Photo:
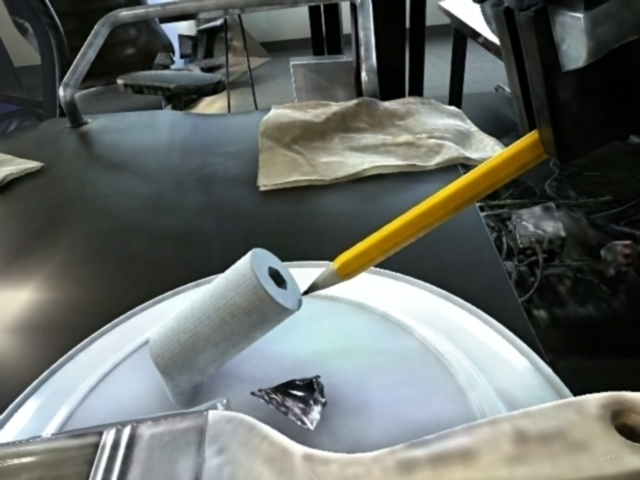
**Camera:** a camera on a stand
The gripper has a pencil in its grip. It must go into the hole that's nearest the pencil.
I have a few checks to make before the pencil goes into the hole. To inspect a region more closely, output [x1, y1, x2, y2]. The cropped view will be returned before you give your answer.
[240, 220, 380, 360]
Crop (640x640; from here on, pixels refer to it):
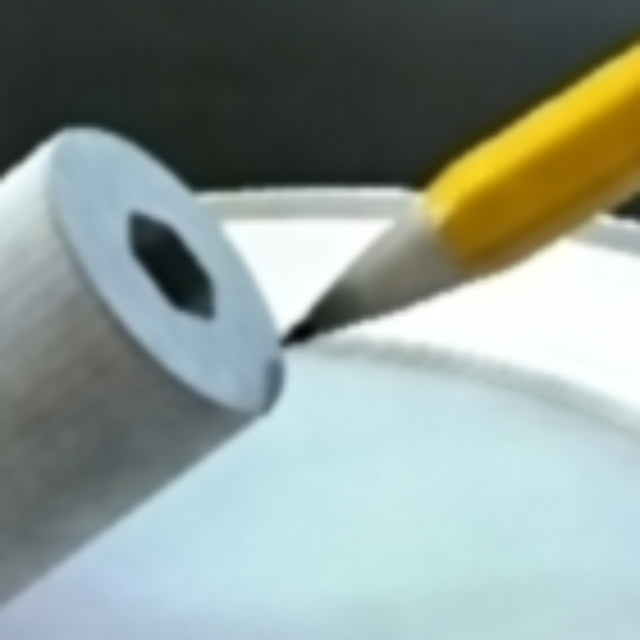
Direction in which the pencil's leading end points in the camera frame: [-0.81, 0.54, 0.23]
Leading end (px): [282, 344]

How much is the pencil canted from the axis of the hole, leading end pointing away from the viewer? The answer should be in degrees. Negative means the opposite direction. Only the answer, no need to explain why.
-3

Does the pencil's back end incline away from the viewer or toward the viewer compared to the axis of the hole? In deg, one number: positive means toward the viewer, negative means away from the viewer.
-3
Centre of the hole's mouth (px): [172, 265]
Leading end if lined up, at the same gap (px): [180, 259]
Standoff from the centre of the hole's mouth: 1 mm

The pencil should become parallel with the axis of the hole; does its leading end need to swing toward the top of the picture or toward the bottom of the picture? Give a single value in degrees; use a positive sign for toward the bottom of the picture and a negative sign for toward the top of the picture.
4

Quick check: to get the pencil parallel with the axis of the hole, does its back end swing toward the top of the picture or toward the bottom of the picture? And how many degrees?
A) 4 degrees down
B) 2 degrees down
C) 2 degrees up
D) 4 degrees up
D
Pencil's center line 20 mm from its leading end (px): [542, 180]

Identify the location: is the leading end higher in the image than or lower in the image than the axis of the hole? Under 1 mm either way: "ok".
Lower

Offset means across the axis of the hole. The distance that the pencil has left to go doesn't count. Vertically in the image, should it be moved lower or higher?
Higher

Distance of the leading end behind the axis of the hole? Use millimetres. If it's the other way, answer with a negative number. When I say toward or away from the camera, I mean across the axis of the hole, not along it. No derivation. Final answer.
5

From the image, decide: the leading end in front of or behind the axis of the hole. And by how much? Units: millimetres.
Behind, 5 mm
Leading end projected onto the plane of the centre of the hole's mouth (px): [274, 350]
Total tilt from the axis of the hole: 5 degrees
